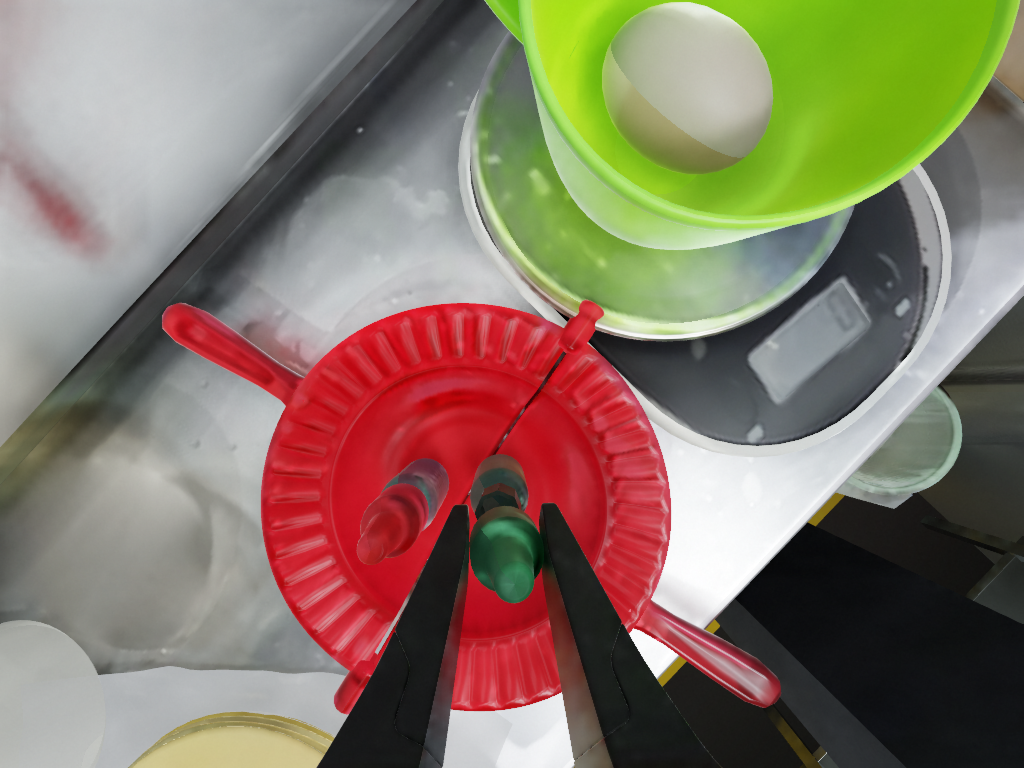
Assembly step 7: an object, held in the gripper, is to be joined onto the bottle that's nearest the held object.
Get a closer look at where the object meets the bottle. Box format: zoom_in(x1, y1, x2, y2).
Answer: zoom_in(370, 430, 580, 640)
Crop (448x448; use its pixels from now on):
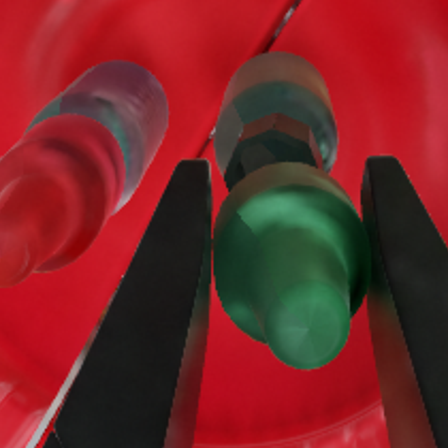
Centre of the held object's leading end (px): (286,234)
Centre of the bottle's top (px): (272,178)
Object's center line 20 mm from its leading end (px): (290,287)
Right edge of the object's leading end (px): (359,243)
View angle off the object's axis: 17°
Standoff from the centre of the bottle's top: 19 mm
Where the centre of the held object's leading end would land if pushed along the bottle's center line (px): (290,188)
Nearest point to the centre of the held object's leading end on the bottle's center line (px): (264,221)
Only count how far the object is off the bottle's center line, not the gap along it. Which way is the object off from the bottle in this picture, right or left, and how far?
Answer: Right, 3 mm
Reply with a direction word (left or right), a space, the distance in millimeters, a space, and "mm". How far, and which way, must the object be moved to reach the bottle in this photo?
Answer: left 3 mm
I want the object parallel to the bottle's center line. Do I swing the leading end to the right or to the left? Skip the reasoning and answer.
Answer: Right
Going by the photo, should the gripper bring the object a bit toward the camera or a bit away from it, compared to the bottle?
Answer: A bit toward the camera, 1 mm.
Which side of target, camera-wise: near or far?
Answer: Far.
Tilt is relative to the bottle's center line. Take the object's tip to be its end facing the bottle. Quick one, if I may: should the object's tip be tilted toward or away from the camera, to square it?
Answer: Toward
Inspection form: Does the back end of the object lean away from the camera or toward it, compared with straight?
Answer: The back end leans 5° toward the camera.
